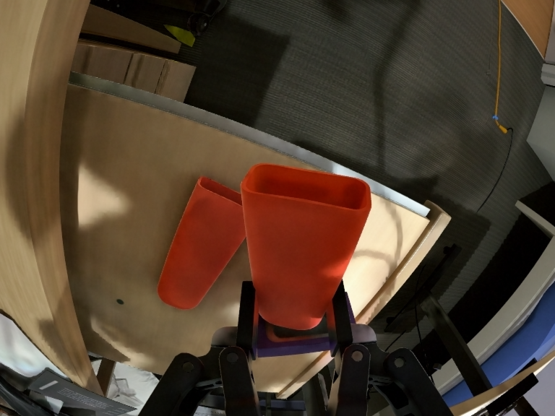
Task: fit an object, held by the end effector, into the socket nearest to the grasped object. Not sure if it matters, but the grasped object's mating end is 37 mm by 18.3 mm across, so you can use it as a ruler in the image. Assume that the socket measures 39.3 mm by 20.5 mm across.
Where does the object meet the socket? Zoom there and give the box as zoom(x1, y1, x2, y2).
zoom(200, 160, 450, 410)
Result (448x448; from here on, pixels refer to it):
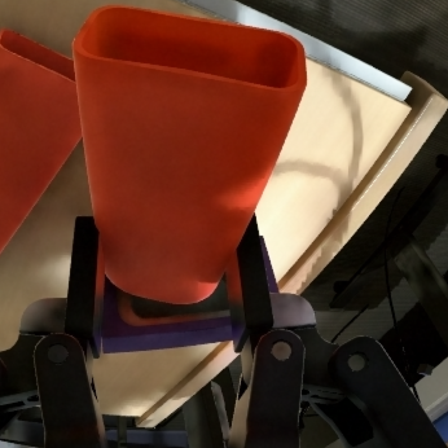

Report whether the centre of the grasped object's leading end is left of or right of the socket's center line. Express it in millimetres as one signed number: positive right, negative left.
-9.3

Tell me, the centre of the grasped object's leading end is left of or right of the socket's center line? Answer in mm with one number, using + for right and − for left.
-9.3

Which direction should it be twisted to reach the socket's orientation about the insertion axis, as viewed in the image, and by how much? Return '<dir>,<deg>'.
counterclockwise,19

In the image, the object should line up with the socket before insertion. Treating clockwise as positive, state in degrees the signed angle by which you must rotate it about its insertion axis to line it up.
-19°

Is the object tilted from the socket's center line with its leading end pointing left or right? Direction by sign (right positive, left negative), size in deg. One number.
1

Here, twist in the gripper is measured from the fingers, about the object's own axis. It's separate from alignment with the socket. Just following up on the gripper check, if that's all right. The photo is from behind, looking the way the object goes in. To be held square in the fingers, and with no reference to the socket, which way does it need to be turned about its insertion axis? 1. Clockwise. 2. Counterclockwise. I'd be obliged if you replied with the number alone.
2

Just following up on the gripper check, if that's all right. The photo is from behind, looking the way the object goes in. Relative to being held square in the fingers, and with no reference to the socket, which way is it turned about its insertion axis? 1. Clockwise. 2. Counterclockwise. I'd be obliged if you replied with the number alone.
1
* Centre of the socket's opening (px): (183, 289)
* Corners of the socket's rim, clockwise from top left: (127, 269), (230, 259), (241, 308), (132, 320)
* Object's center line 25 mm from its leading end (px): (164, 248)
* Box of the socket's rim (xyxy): [127, 259, 241, 320]
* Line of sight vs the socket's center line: 25 deg
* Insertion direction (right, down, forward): [-0.04, 0.75, 0.66]
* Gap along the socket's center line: 2.9 mm
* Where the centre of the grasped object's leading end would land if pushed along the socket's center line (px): (158, 286)
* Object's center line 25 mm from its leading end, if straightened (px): (165, 249)
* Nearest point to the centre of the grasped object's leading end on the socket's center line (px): (184, 286)
